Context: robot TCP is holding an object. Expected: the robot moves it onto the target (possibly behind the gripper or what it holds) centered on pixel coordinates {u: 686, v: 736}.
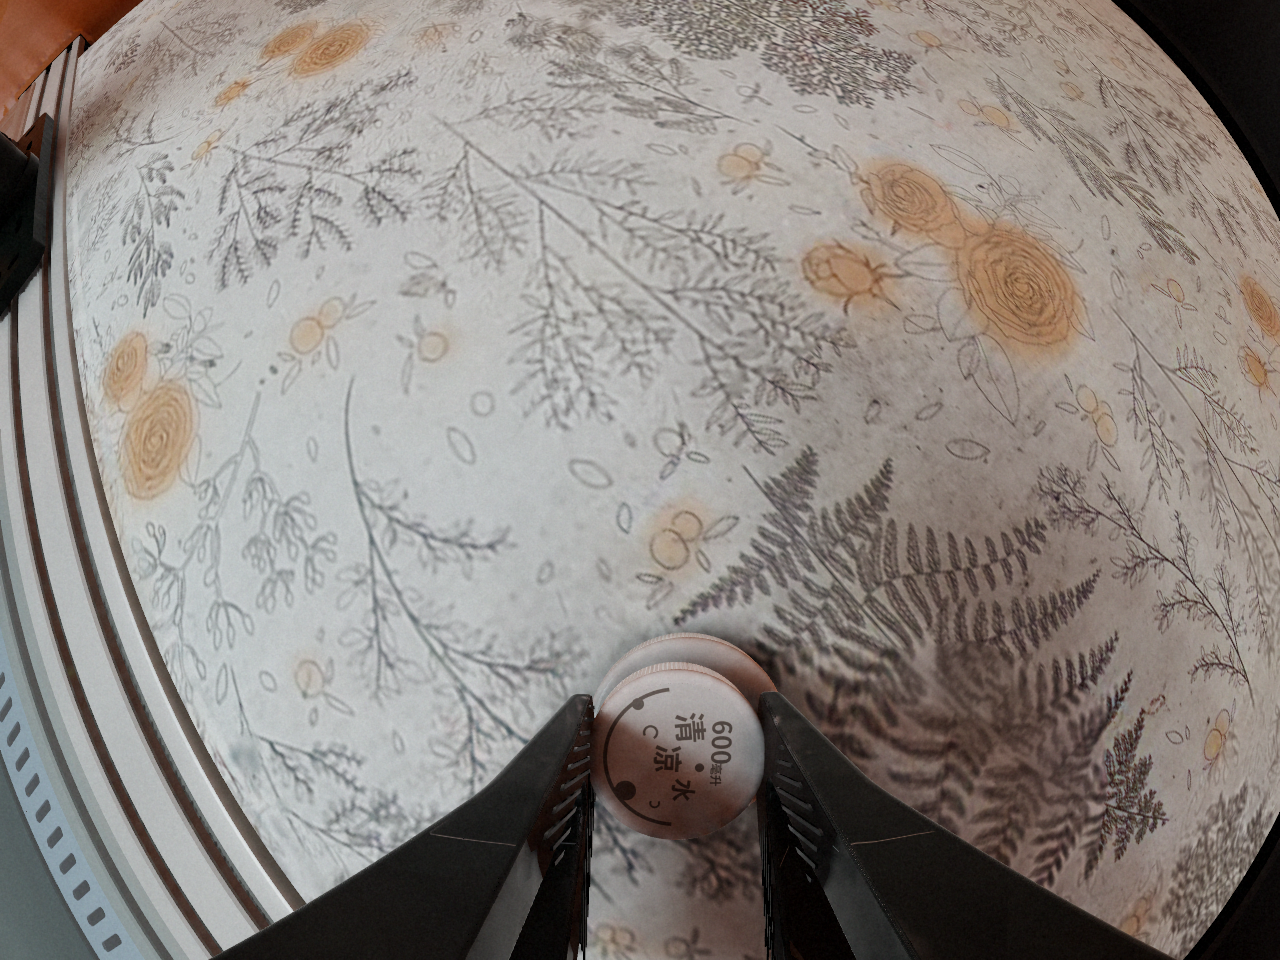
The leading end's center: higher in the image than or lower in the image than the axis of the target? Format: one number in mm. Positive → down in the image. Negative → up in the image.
0
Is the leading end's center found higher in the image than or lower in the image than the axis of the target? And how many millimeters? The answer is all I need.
0 mm
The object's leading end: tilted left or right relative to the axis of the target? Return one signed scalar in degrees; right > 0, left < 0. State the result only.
-0.6
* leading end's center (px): (675, 741)
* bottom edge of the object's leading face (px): (674, 817)
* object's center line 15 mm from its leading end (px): (676, 757)
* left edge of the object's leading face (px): (593, 740)
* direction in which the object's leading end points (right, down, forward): [0.04, 0.26, 0.96]
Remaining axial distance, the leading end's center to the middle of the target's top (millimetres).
Unclear from nearly end-on: probably 3 to 15 mm. A look from the side would help.
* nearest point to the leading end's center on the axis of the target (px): (687, 742)
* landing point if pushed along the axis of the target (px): (674, 735)
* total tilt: 1.8°
